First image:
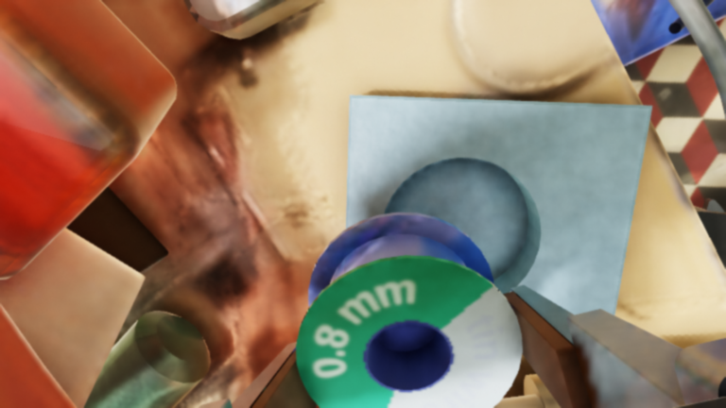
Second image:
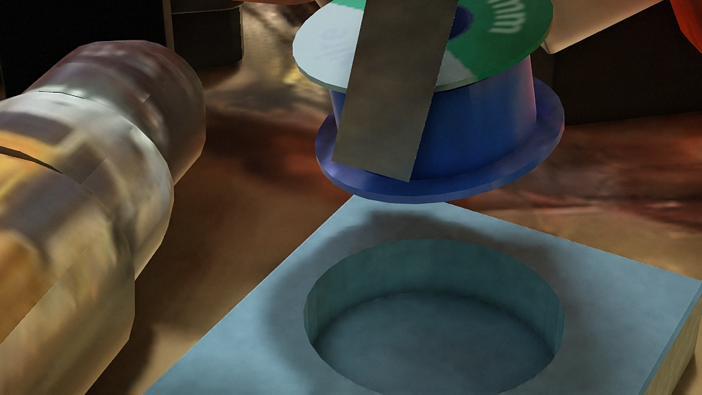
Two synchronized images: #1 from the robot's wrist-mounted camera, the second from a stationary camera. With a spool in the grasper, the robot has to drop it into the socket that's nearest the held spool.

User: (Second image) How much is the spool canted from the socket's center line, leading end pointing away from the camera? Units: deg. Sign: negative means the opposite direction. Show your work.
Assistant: If it were straight, the spool would be seen about 60° from end-on
It's seen about 60° from end-on
Its rear end leans 60 - 60 = 0°
Answer: 0

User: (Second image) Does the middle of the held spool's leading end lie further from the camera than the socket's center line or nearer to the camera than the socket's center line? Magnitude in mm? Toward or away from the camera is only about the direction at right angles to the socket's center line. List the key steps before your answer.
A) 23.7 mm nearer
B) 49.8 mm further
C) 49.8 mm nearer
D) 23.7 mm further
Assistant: The second image: leading end at (438, 132), socket at (433, 313)
The first image: leading end at (400, 296), socket at (459, 236)
Let g be the gap along the axis, d the offset away from the second image's camera, and s the offset to the right in the second image
s ≈ -0.5 mm
In the second image it looks 40.7 mm out along the axis: 0.79 g + 0.62 d = 40.7
In the first image it looks -23.7 mm across the axis (right is positive): -1.0 d + 0.02 s = -23.7
Solving: g = 32.9 mm, d = 23.7 mm
Answer: D

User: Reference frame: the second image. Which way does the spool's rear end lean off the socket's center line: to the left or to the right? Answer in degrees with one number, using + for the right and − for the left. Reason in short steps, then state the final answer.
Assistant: Leading end at (438, 132)
10 mm back along its center line: (432, 94)
If it were straight, that would be at (440, 93)
The difference has a component of 7.9 px to the left
At about 4.52 px/mm, that's 7.9 / 4.52 = 1.7 mm
Its rear end leans asin(1.7 / 10) = 10° that way, so its leading end points to the right
Answer: -10
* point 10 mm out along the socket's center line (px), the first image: (463, 244)
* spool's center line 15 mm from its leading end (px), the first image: (404, 327)
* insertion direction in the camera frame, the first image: [0.09, -0.22, 0.97]
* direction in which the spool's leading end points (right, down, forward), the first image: [0.00, -0.37, 0.93]
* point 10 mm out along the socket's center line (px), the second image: (435, 277)
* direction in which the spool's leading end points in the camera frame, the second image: [0.18, 0.82, 0.54]
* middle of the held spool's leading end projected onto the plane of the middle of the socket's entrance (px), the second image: (433, 252)
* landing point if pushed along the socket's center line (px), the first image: (401, 259)

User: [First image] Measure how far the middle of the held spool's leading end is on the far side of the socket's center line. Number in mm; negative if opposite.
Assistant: 5.3
